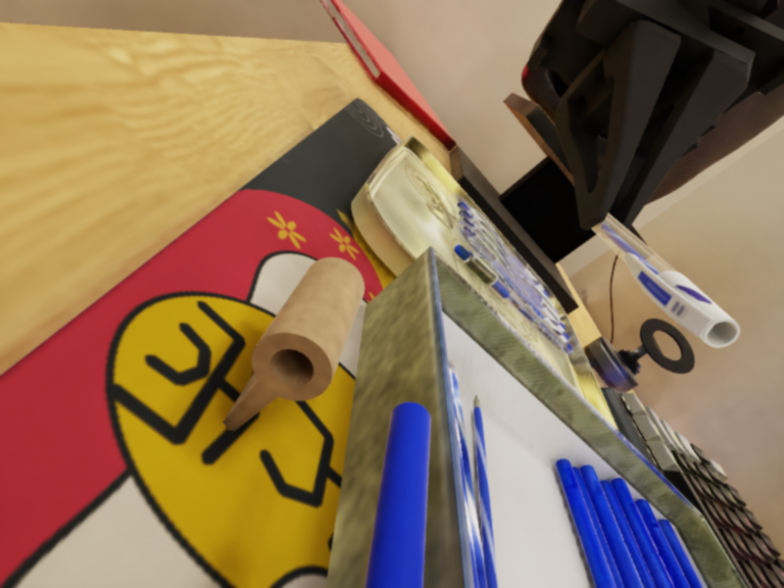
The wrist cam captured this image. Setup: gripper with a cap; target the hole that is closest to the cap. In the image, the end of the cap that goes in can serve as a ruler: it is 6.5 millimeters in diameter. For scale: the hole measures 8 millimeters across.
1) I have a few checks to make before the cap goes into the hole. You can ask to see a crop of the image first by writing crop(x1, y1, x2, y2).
crop(180, 138, 630, 588)
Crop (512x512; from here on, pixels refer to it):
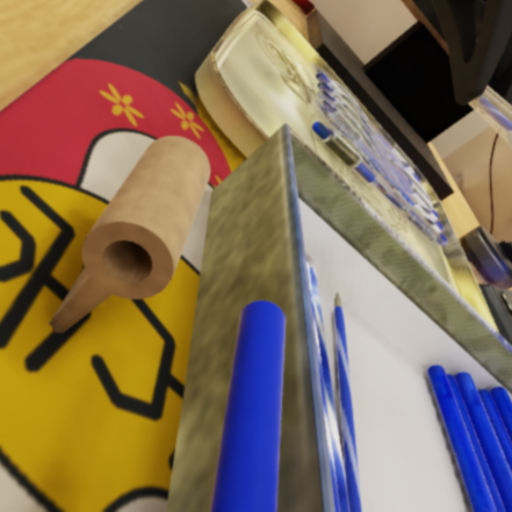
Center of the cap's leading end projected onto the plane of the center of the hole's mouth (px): (266, 284)
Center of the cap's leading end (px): (262, 316)
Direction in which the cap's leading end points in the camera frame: [0.11, -0.48, 0.87]
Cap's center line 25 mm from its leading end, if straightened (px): (244, 484)
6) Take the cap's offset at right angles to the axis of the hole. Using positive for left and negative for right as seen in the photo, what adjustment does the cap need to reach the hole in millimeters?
+21.8 mm
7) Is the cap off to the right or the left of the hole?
It's off to the right.
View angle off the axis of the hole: 40°
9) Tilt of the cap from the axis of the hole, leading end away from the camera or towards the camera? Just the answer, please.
Towards
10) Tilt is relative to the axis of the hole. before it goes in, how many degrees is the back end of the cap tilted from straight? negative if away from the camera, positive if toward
-3°
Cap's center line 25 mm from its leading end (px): (245, 491)
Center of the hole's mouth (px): (127, 262)
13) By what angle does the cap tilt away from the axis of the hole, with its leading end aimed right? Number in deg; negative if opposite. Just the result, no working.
-1
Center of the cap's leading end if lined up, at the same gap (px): (112, 291)
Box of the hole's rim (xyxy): [102, 240, 152, 282]
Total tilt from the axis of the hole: 3°
